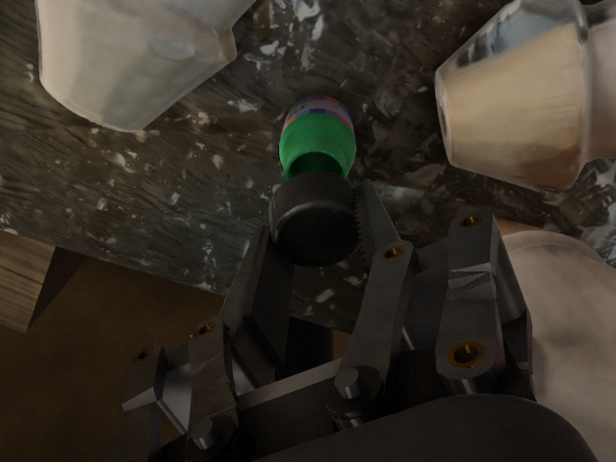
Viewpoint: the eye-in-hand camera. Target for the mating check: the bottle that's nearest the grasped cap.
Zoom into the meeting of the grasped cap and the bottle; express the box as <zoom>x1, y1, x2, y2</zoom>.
<zoom>200, 100, 390, 290</zoom>
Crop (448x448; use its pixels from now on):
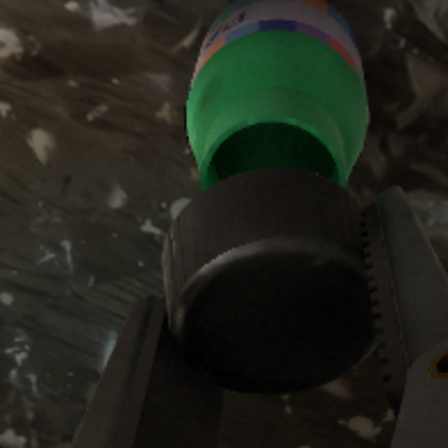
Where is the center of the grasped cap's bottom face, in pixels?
(268, 252)
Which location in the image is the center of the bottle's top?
(272, 186)
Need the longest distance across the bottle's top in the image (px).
148
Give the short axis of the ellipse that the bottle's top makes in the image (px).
136
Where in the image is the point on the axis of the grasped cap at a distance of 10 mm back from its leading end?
(276, 293)
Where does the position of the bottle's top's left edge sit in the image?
(198, 181)
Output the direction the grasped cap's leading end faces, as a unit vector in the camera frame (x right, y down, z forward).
[-0.11, -0.69, 0.71]
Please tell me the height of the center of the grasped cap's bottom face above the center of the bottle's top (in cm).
3.0
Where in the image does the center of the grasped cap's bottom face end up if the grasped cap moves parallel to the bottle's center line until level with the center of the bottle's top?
(272, 185)
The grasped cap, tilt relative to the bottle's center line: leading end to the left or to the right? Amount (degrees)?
9° left
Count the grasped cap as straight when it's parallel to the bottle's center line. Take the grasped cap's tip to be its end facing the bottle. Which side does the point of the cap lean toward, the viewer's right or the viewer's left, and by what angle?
The viewer's left, 9°
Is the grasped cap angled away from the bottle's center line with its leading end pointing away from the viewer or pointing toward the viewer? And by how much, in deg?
16° toward
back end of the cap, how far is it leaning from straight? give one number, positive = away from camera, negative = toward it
+16°
